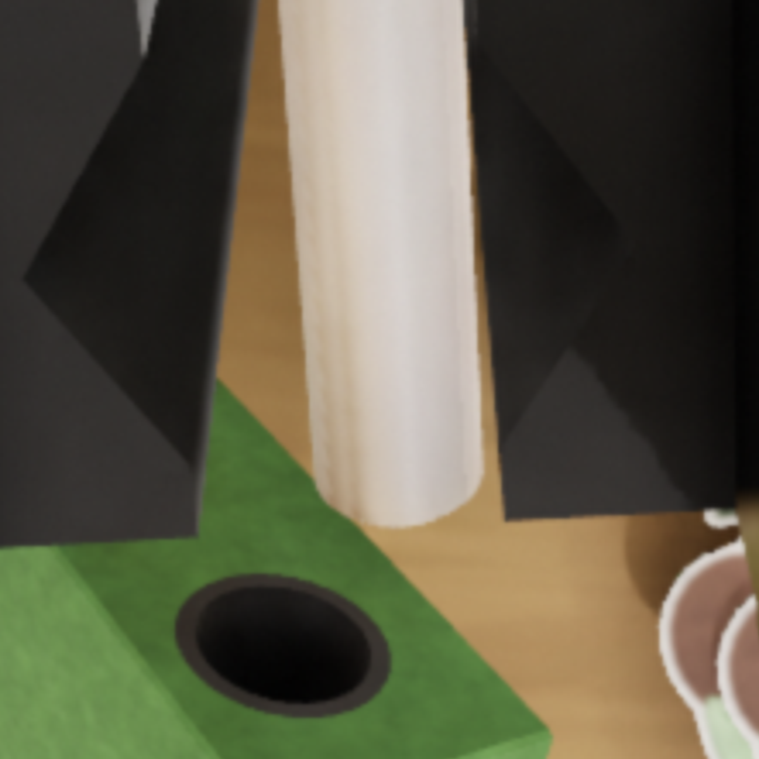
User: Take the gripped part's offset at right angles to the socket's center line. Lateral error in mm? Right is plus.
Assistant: 4.9 mm

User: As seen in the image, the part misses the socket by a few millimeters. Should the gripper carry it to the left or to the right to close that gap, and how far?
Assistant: To the left, 4.9 mm

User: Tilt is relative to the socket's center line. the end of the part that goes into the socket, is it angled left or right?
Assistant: right

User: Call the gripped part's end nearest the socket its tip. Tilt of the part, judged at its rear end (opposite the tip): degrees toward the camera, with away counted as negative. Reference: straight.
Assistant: 4.7°

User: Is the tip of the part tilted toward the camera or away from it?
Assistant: away

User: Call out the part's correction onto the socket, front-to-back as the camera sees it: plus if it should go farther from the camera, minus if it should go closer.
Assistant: -3.8 mm
